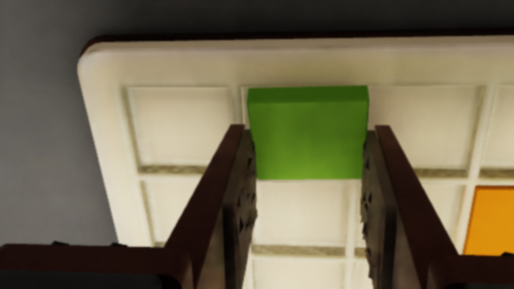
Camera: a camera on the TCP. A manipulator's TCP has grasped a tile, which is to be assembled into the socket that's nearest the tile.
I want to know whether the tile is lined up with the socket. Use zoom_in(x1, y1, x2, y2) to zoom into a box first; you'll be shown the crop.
zoom_in(200, 10, 450, 260)
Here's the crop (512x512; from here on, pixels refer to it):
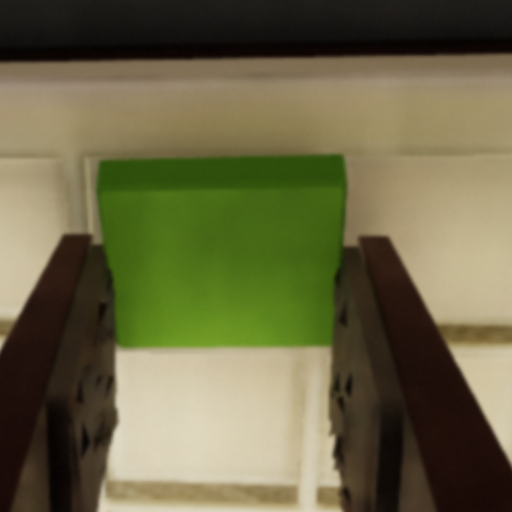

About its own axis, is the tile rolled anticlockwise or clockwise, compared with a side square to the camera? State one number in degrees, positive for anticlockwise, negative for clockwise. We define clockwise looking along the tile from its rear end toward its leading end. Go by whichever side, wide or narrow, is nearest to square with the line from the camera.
2

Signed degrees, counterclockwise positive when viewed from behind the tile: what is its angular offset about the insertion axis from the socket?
+2

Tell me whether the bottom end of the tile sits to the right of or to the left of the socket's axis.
Right

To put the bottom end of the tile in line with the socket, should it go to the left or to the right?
Left

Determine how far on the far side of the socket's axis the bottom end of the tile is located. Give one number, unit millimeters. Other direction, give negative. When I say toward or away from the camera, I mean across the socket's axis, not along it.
-5

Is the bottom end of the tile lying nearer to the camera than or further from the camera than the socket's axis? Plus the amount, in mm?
5 mm nearer

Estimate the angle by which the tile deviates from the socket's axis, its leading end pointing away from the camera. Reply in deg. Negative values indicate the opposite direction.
-12

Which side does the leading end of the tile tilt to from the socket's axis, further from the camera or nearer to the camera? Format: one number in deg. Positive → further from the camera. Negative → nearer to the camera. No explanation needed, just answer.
-12

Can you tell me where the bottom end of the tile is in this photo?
(223, 244)

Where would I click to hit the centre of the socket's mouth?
(200, 252)

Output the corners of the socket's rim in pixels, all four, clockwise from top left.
(82, 152), (319, 155), (308, 343), (94, 337)

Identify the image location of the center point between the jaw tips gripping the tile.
(223, 332)

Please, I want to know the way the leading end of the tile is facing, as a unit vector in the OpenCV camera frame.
[0.06, -0.72, 0.69]

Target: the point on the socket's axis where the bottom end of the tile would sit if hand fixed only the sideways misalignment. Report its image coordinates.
(198, 276)

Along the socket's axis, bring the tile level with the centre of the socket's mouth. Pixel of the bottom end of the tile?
(224, 220)
